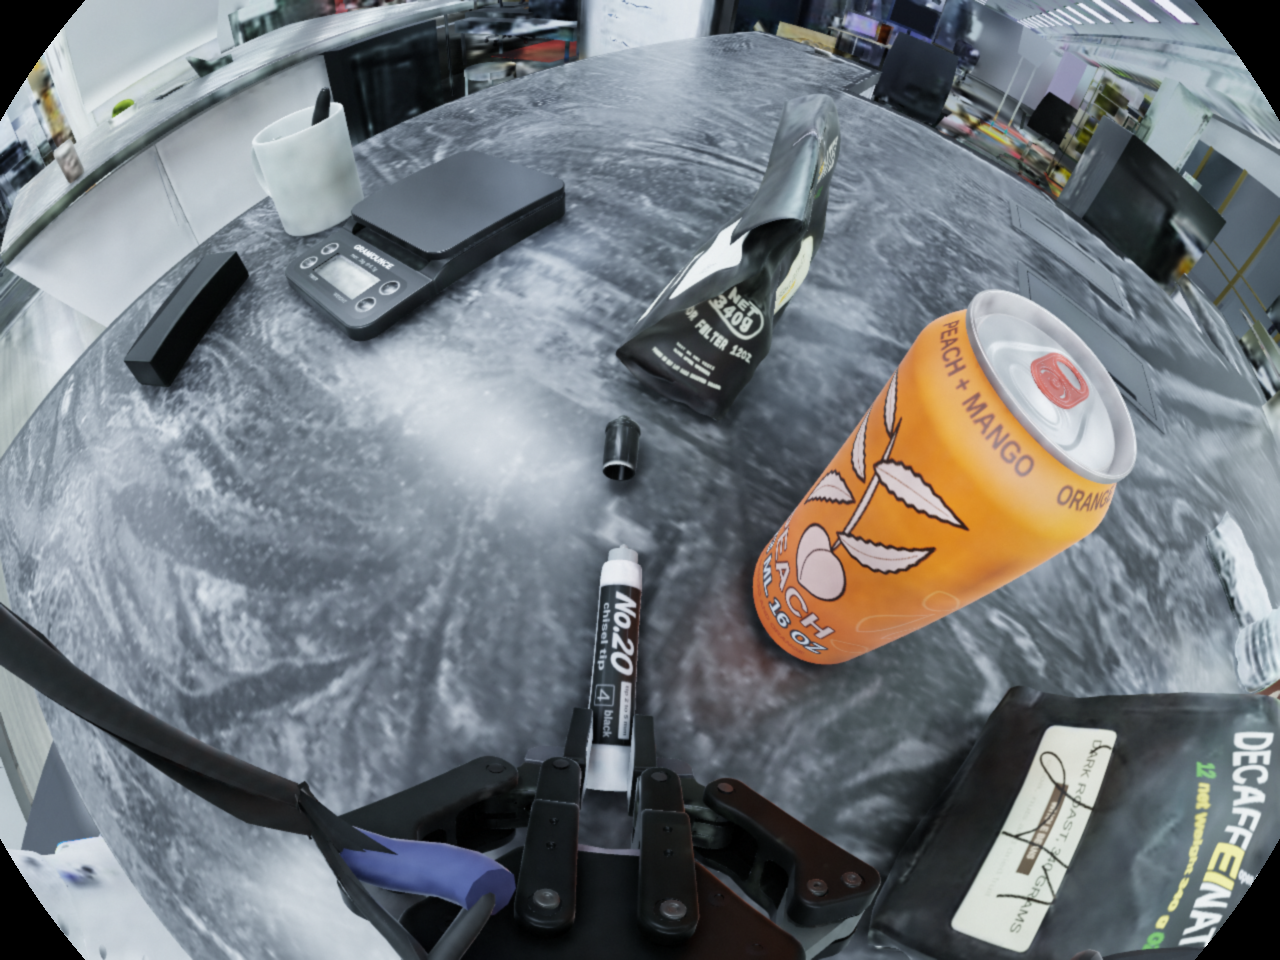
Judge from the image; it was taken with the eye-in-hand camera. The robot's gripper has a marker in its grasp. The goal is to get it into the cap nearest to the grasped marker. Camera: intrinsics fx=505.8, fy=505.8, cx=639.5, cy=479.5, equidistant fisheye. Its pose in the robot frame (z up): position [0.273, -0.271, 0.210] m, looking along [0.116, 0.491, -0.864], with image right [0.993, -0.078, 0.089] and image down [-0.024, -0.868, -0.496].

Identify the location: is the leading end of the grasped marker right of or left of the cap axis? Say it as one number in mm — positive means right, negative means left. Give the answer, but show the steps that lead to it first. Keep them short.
Leading end at [624, 544], cap at [618, 472]
Gap along the axis ≈ 34.6 mm
Pushed straight in, it lands at [629, 476]
Its miss has a component of 11.4 px right
Scale that way ≈ 2.16 px/mm
Offset = 11.4 / 2.16 = 5.3 mm
Answer: +5.3
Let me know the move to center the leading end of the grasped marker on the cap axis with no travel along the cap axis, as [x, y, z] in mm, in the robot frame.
[-5.2, 0.8, 2.0]
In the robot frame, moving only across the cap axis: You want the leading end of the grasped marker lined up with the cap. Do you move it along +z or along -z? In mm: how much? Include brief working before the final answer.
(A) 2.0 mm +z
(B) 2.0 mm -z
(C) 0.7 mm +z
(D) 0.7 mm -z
Move right ≈ -5.3 mm, along [0.99, -0.14, 0.02]
Move farther from the camera ≈ -2.1 mm, along [0.01, 0.00, -1.00]
z: -5.3 × 0.02 + -2.1 × -1.0 = 2.0 mm
Answer: A
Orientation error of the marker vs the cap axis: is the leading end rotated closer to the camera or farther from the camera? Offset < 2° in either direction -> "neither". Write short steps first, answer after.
If it were straight, the marker would be seen about 67° from end-on
It's seen about 66° from end-on
Its tail end leans 67 - 66 = 1° closer to the camera, so its leading end points farther from the camera
Answer: neither
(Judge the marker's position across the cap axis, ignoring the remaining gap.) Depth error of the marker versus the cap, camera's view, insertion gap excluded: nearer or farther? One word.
farther
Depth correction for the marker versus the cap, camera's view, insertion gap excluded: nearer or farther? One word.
nearer
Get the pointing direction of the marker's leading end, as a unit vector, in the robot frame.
[0.14, 0.99, -0.02]
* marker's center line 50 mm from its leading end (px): [615, 658]
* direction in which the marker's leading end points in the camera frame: [0.06, -0.85, 0.52]
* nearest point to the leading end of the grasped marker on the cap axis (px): [612, 541]
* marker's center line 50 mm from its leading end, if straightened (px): [614, 658]
